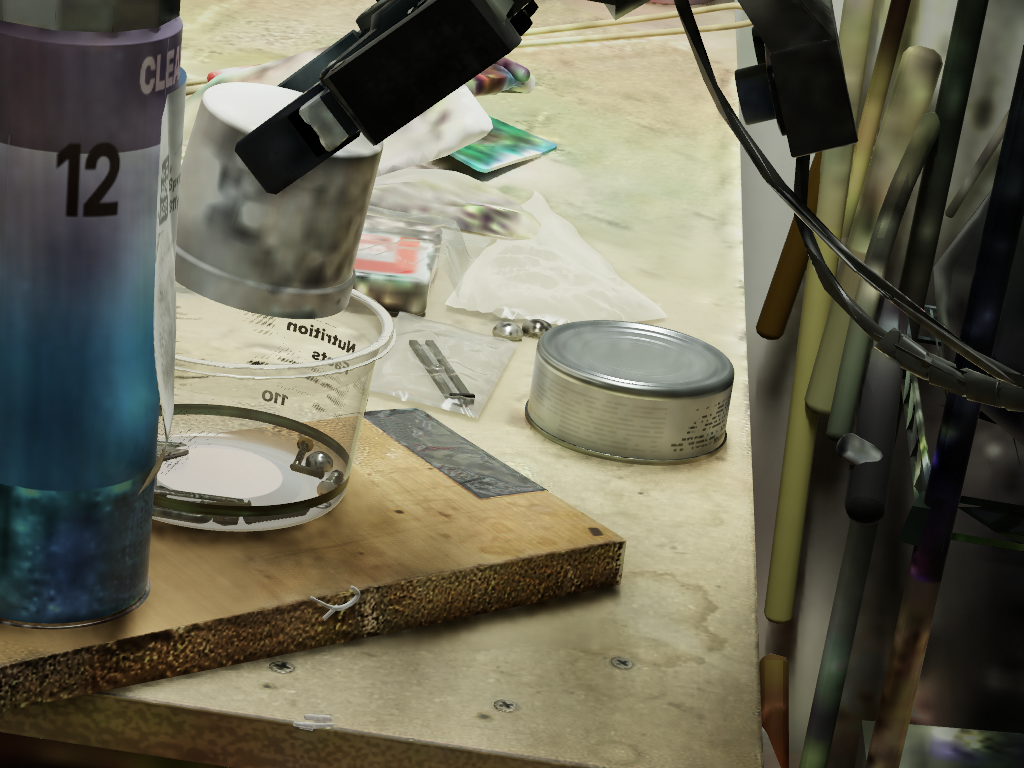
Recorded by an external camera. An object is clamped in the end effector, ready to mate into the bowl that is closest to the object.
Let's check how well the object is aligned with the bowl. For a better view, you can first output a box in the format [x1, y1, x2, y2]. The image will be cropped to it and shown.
[50, 0, 590, 540]
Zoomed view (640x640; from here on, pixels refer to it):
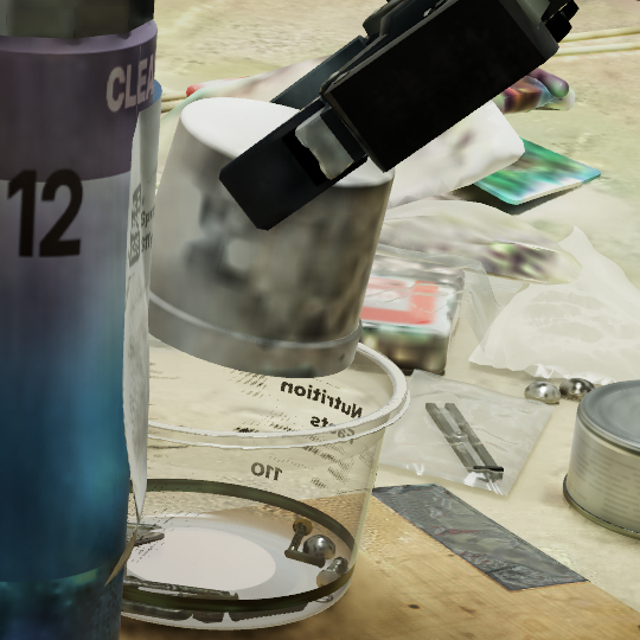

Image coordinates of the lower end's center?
(238, 324)

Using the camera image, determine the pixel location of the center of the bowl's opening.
(215, 368)

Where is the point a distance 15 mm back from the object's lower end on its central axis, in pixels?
(251, 278)

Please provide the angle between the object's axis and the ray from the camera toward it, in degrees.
69°

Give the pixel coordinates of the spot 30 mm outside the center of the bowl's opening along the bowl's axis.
(225, 273)

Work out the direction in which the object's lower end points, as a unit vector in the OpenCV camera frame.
[-0.29, 0.88, 0.37]

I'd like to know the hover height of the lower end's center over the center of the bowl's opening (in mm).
17.5 mm

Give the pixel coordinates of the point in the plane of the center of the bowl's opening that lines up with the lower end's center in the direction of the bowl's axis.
(232, 380)

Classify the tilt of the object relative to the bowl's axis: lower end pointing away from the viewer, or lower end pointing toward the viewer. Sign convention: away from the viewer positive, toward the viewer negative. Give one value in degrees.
3

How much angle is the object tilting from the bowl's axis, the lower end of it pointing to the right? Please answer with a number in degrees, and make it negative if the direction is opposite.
-9

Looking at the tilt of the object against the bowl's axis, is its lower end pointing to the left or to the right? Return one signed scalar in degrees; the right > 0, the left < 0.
-9

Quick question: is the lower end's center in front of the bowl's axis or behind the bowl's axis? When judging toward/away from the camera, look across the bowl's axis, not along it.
in front

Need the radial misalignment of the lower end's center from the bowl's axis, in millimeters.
11.0 mm
